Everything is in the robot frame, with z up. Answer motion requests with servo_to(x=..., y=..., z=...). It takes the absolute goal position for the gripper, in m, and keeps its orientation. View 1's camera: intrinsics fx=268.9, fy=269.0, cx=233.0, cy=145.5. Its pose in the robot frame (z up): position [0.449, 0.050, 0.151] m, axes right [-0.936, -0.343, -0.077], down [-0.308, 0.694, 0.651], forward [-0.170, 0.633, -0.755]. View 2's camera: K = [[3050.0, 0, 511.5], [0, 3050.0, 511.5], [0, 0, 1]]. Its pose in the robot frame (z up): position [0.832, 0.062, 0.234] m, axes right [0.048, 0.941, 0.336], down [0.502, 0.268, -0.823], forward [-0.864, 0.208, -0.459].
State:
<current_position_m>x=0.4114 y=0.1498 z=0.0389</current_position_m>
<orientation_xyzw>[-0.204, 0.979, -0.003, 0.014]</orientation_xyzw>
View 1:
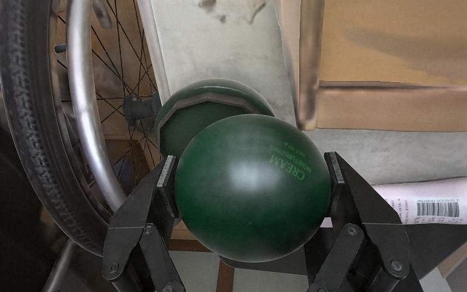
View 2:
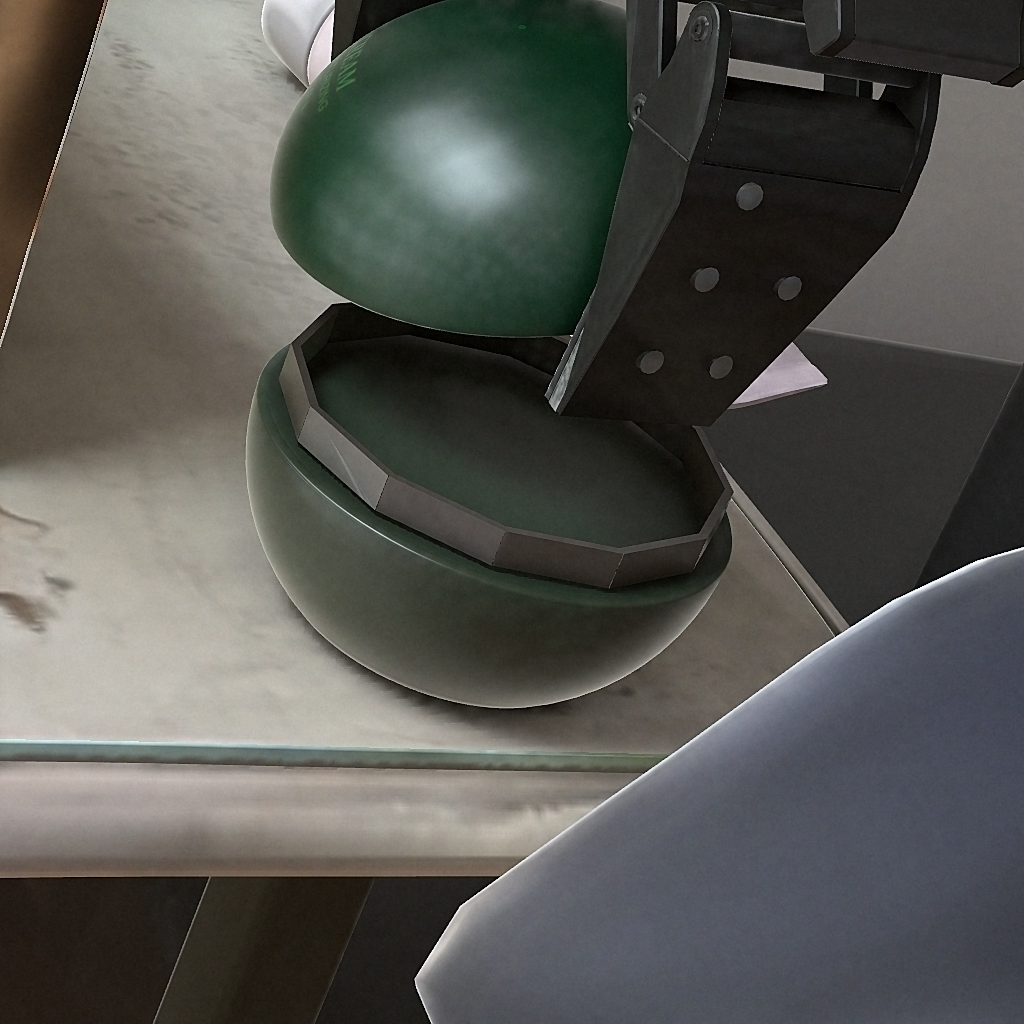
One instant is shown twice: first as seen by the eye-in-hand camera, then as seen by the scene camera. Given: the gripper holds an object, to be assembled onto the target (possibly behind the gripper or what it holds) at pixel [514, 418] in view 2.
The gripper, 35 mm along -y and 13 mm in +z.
servo_to(x=0.4114, y=0.1148, z=0.0519)
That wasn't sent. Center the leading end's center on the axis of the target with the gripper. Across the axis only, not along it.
servo_to(x=0.4311, y=0.1569, z=0.0389)
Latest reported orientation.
[-0.204, 0.979, -0.003, 0.014]
